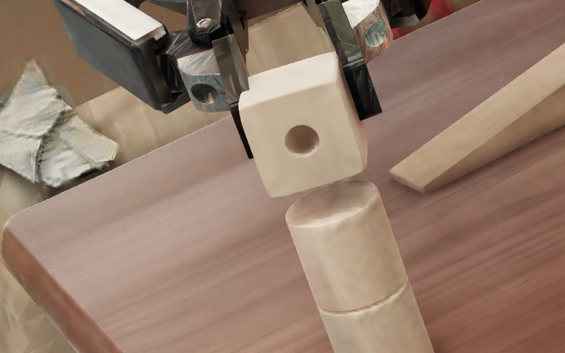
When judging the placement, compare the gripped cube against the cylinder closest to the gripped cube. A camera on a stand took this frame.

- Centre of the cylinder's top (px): [330, 202]
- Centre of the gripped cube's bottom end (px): [320, 170]
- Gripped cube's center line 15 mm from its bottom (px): [304, 124]
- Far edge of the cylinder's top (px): [325, 185]
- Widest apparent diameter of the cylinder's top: 98 px
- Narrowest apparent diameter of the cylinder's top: 36 px
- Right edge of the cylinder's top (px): [377, 186]
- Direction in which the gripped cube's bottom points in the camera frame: [0.32, 0.89, 0.34]
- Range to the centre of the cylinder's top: 53.2 cm

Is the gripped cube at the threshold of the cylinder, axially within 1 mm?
No
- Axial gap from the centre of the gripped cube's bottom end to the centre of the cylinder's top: 10.7 mm
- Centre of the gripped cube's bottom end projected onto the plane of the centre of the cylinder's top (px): [331, 201]

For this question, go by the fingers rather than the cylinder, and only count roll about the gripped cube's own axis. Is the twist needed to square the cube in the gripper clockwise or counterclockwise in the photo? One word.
counterclockwise

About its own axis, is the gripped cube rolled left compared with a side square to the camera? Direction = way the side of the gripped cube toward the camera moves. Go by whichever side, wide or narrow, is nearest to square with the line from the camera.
Yes

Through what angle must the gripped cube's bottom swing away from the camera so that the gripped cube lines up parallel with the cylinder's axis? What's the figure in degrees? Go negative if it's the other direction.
1
